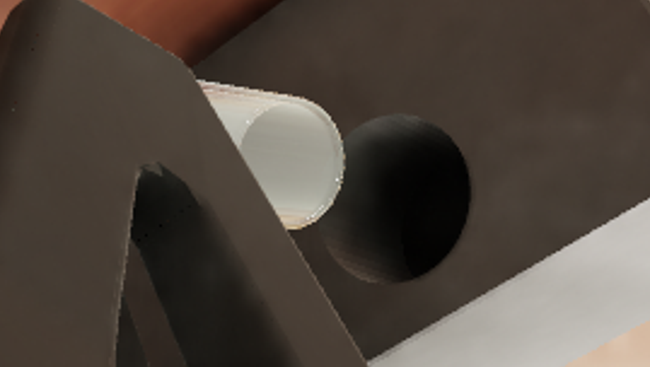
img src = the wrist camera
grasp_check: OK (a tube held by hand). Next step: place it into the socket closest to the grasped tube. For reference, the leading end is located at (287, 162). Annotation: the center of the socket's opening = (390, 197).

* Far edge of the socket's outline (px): (322, 170)
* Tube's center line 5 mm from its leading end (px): (255, 159)
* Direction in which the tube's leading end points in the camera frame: [0.64, 0.14, 0.75]
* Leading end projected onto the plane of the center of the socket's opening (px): (372, 196)
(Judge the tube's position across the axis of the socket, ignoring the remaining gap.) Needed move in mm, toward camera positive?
1.9 mm
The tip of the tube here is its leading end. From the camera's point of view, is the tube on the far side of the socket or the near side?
The far side
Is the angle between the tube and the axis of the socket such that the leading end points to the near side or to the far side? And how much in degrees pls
2° to the far side
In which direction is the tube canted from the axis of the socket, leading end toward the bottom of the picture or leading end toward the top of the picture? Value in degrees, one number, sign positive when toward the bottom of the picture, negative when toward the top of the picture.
-9
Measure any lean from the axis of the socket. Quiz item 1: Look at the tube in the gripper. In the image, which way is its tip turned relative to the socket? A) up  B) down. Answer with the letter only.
A
